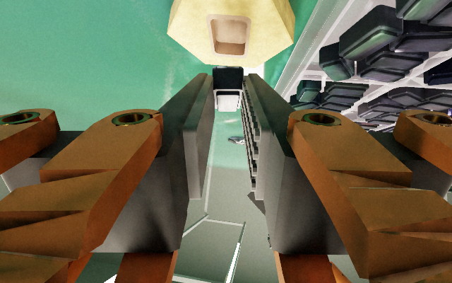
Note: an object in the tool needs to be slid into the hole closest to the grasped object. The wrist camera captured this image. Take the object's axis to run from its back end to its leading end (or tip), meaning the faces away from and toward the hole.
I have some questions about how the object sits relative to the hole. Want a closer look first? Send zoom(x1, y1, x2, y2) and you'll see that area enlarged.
zoom(160, 0, 300, 140)
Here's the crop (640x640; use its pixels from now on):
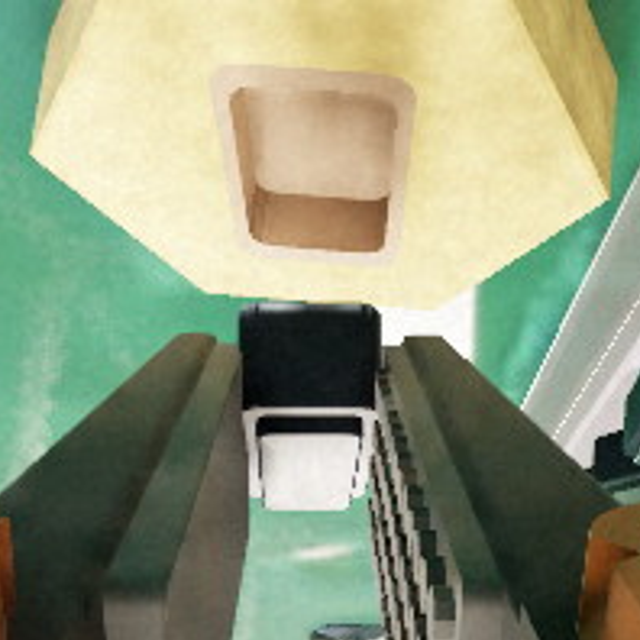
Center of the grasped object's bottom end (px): (307, 362)
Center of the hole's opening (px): (315, 180)
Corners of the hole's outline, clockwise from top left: (226, 83), (398, 96), (384, 255), (250, 244)
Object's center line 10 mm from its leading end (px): (307, 448)
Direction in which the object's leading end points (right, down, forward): [0.00, -0.98, 0.18]
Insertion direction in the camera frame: [0.11, -0.98, 0.15]
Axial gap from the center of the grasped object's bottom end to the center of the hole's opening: 25.7 mm
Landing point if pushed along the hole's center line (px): (331, 151)
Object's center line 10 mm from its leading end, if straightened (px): (297, 449)
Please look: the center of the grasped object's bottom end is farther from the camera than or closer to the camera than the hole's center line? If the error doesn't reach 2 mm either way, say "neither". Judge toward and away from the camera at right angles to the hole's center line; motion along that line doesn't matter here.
Closer
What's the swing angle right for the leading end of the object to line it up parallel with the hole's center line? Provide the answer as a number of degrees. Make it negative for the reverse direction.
6.2
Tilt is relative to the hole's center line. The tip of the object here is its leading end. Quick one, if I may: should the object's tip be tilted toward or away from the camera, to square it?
Toward
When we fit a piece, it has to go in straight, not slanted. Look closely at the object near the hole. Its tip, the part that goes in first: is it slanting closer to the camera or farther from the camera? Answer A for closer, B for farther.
B
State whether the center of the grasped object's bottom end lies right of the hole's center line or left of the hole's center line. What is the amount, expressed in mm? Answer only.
Right, 1.5 mm
